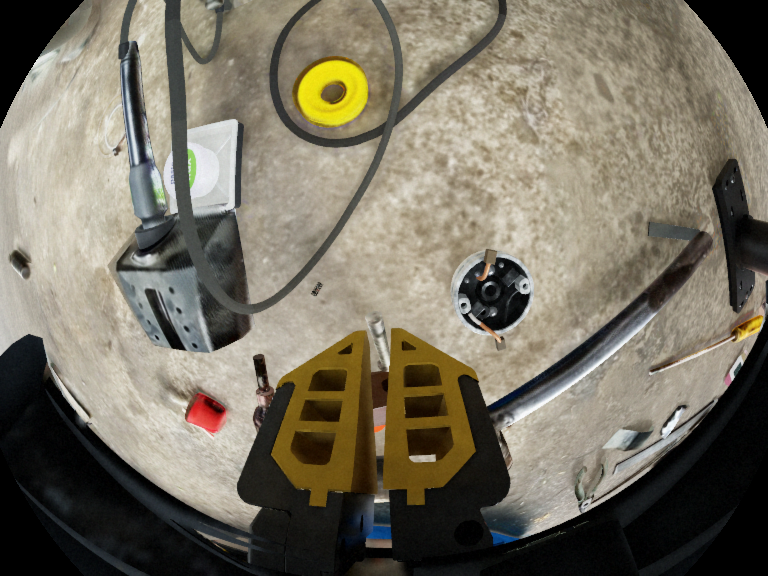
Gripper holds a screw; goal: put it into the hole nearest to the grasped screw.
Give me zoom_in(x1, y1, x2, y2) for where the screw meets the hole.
zoom_in(360, 310, 460, 410)
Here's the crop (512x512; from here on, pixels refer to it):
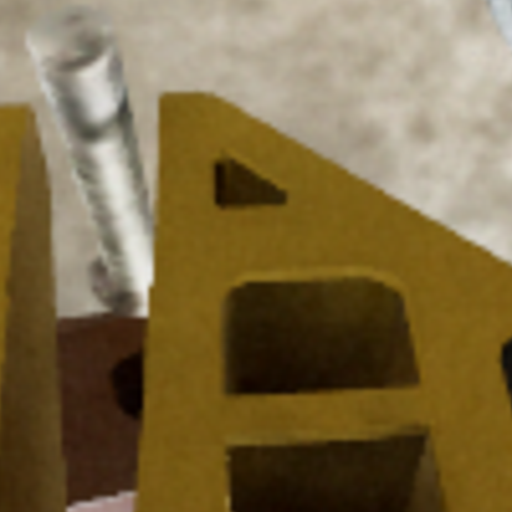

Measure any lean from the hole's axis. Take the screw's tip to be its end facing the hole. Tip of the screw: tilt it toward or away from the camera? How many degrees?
Toward, 15°

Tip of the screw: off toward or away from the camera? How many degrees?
Away, 15°

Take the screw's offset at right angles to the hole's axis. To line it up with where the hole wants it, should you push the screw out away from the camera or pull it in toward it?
Push out

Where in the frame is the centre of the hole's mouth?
x=163, y=383

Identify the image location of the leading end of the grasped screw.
x=139, y=282

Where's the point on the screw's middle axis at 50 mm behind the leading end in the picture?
x=92, y=114

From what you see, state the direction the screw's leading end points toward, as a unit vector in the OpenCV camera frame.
[0.07, 0.48, 0.88]

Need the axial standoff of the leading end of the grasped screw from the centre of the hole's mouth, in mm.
30 mm

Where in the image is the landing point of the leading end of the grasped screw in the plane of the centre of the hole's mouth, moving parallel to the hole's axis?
x=168, y=398

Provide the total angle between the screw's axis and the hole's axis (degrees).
15 degrees
